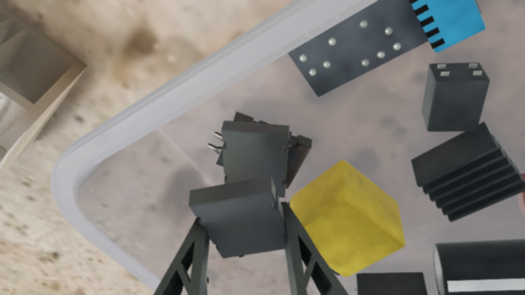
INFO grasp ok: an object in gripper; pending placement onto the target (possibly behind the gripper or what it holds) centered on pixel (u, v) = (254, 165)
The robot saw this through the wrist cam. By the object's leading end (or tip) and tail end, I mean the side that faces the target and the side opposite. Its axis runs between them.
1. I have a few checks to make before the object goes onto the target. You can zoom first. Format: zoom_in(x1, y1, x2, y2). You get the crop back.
zoom_in(130, 5, 420, 295)
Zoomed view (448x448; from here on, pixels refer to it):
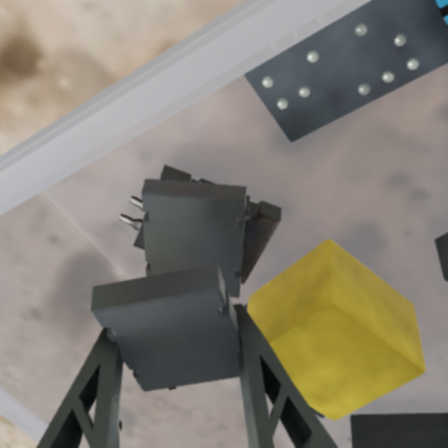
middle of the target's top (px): [192, 248]
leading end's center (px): [177, 320]
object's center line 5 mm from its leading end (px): [177, 346]
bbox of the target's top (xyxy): [140, 192, 245, 299]
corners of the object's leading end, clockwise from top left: [93, 285], [217, 262], [250, 350], [143, 367]
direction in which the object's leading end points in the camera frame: [-0.04, -0.73, 0.68]
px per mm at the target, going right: 5.1
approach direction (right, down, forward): [0.12, -0.61, 0.78]
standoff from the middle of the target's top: 24.5 mm
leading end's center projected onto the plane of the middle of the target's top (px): [196, 227]
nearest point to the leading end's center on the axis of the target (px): [173, 342]
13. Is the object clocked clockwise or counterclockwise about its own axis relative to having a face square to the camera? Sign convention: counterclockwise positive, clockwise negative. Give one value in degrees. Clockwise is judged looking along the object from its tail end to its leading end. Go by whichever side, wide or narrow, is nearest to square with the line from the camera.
15.1
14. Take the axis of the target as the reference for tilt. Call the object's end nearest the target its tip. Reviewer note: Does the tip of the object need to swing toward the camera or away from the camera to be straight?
The tip needs to swing 7.7° away from the camera.
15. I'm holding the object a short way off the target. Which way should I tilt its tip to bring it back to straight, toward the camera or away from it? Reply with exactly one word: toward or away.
away
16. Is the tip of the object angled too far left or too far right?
Too far left
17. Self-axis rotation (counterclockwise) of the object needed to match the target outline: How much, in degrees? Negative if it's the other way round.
-14.2
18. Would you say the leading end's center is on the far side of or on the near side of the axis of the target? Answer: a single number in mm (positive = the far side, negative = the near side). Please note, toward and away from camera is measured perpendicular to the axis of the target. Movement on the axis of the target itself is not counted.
-5.5
